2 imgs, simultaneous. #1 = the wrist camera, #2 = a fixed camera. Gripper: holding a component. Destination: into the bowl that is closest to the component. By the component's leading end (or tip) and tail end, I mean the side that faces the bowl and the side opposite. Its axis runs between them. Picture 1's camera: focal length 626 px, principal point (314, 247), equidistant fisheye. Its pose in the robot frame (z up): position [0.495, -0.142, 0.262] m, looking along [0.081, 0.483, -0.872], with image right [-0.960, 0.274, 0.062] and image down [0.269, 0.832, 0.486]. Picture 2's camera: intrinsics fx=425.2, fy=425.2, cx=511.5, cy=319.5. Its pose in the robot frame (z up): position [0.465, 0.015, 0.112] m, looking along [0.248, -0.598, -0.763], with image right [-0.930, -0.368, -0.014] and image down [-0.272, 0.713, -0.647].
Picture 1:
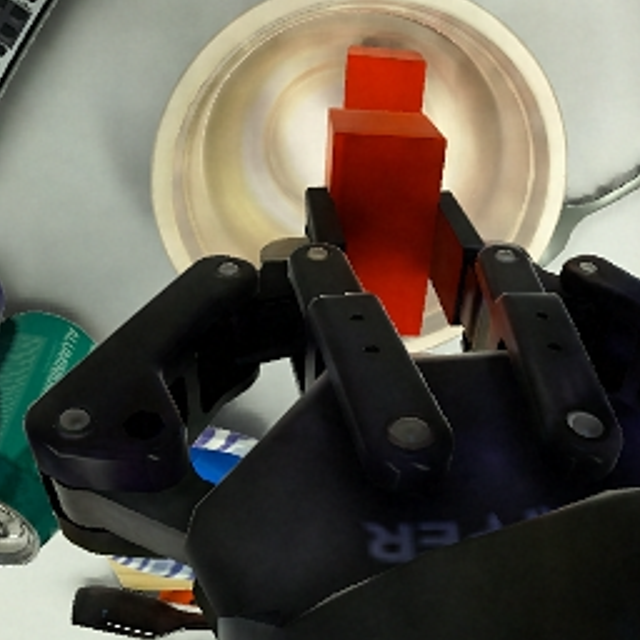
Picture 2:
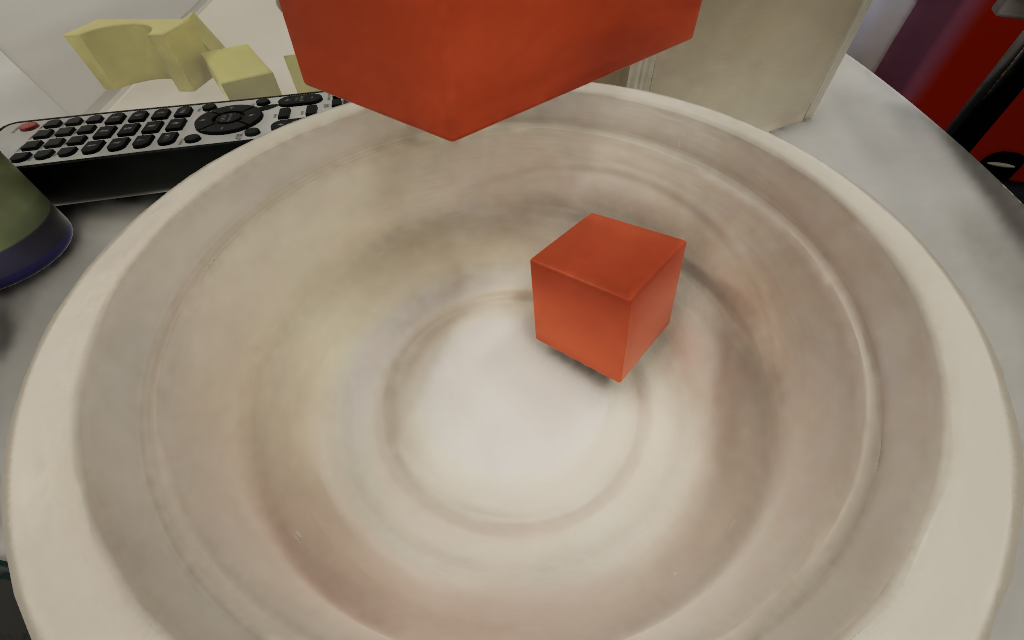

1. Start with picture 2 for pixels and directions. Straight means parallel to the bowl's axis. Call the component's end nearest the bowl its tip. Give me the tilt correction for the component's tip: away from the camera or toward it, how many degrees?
Away from the camera, 4°
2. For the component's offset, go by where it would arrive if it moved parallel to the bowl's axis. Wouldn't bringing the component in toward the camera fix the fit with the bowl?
Yes
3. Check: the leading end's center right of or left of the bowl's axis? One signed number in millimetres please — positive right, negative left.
3.3
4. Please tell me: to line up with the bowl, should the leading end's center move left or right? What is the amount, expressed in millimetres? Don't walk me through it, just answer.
left, 3.3 mm
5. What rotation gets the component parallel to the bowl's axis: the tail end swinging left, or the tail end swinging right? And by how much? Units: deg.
left, 1°
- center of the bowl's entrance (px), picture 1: (366, 195)
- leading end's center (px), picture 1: (369, 203)
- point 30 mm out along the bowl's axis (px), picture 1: (379, 235)
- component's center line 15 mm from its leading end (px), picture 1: (375, 222)
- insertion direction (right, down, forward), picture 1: [-0.06, -0.49, 0.87]
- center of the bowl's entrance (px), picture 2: (507, 239)
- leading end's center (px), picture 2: (525, 59)
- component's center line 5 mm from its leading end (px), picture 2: (525, 21)
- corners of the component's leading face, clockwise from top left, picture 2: (302, 86), (561, 17), (693, 39), (452, 145)
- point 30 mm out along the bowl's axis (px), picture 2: (502, 67)
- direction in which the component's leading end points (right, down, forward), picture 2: [0.00, 0.70, 0.71]
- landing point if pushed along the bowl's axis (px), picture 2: (523, 208)
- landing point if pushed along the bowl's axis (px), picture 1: (358, 170)
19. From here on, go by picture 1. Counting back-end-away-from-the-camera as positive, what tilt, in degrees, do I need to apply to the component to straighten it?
5 degrees
